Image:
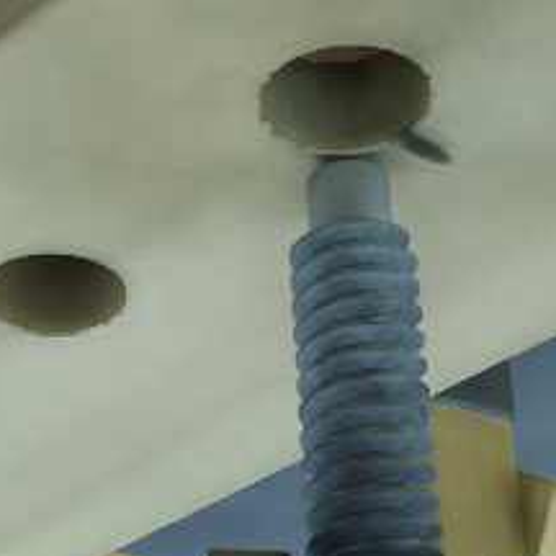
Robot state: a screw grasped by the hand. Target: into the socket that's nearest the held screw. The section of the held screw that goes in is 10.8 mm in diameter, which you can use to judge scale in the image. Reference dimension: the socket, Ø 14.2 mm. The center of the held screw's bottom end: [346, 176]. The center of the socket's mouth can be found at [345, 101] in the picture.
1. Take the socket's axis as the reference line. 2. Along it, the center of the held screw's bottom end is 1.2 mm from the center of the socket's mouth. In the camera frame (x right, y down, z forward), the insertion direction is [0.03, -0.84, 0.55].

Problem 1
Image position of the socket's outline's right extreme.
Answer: [432, 94]
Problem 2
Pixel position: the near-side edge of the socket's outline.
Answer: [341, 47]
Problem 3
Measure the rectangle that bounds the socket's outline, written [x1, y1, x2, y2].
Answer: [260, 47, 431, 152]
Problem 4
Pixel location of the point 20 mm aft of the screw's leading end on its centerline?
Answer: [362, 384]
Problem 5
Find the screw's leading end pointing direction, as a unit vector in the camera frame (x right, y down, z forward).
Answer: [0.00, -0.90, 0.44]
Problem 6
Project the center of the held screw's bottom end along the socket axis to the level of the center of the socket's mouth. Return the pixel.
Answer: [346, 165]
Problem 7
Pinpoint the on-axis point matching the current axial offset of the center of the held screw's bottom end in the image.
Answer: [346, 112]
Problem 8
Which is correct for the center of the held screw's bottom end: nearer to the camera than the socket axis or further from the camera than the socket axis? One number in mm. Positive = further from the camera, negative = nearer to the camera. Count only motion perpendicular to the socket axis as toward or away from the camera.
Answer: 9.2
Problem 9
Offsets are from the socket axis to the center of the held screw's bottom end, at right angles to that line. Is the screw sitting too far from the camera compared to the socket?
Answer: Yes
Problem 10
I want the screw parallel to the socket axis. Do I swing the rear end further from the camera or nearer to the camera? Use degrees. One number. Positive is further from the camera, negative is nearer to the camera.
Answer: -7
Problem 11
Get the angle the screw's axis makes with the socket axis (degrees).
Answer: 7
